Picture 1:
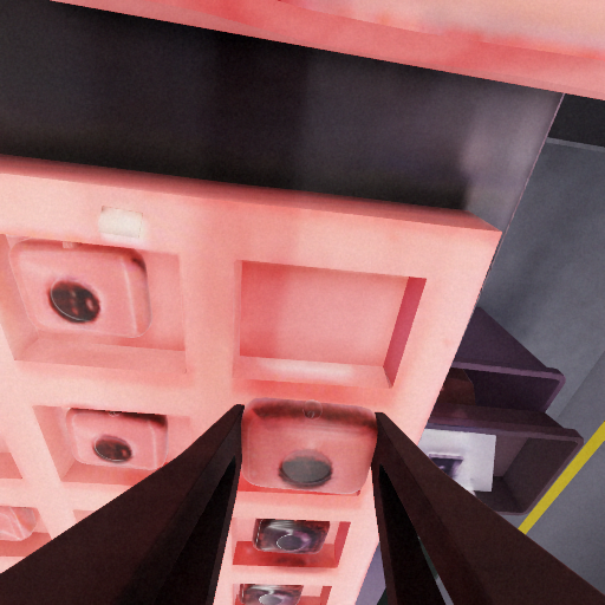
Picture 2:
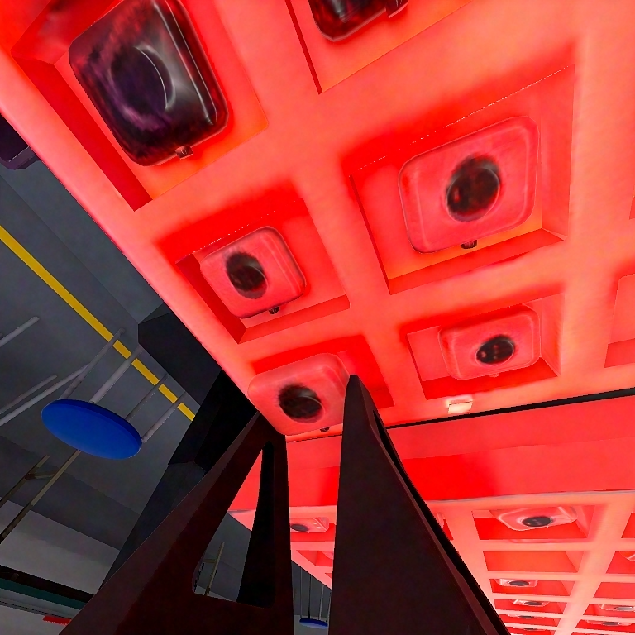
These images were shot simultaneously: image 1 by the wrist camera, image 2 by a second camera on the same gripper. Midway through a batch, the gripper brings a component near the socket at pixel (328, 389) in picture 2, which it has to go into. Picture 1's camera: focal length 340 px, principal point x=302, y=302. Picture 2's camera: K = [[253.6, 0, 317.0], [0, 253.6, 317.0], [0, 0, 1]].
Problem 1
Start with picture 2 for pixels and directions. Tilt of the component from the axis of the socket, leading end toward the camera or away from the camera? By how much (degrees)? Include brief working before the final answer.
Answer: If it were straight, the component would be seen about 51° from end-on
It's seen about 48° from end-on
Its tail end leans 51 - 48 = 3° toward the camera, so its leading end points away from the camera
So: Away, 3°
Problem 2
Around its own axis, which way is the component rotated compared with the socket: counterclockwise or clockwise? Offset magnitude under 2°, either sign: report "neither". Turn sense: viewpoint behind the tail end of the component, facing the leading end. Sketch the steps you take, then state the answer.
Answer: Across its leading end, its midline runs from x=266, y=402 to x=351, y=376
Matched to the socket, that would run from x=265, y=401 to x=352, y=377
So it's rolled about 1° counterclockwise
So: neither
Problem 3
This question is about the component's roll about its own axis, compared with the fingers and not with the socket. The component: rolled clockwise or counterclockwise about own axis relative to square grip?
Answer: Clockwise
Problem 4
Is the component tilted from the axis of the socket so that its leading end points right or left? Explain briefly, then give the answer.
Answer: Leading end at x=306, y=390
10 mm back along its center line: x=304, y=409
If it were straight, that would be at x=303, y=410
The difference has a component of 1.1 px right
At about 2.52 px/mm, that's 1.1 / 2.52 = 0.4 mm
Its tail end leans asin(0.4 / 10) = 2° that way, so its leading end points left
So: Left
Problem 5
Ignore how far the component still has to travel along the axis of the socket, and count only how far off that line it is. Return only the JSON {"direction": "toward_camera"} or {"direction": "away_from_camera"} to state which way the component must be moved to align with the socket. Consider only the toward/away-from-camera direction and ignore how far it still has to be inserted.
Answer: {"direction": "away_from_camera"}
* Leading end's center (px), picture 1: x=307, y=437
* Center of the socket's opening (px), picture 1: x=321, y=331
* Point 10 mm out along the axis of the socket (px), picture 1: x=324, y=348
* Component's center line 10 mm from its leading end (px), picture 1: x=306, y=464
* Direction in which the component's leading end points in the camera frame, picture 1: [0.04, -0.49, 0.87]
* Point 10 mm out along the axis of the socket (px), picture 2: x=327, y=404
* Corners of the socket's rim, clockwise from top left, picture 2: x=259, y=373, x=368, y=343, x=395, y=405, x=299, y=423
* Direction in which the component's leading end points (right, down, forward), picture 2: [0.06, -0.53, 0.85]
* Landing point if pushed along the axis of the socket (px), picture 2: x=313, y=354
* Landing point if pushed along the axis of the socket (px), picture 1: x=305, y=388
